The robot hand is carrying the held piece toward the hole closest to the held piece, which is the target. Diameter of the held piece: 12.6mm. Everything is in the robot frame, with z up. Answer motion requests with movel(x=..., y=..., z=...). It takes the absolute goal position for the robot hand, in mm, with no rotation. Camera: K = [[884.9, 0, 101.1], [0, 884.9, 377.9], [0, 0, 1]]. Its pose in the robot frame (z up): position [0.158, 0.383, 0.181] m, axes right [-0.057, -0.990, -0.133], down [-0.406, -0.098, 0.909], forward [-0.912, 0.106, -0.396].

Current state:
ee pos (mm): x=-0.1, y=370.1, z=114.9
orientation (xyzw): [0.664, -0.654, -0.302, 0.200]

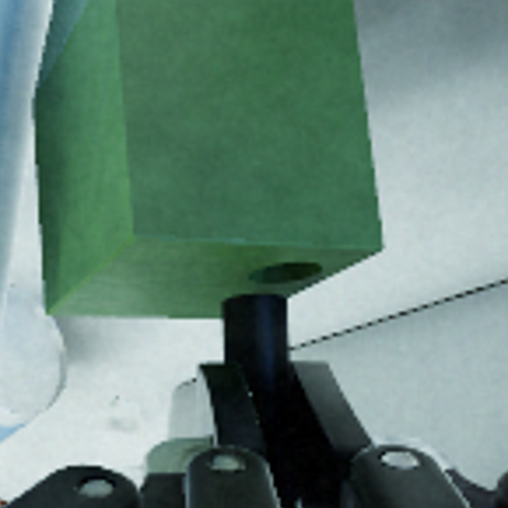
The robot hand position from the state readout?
x=-0.1, y=370.1, z=114.9
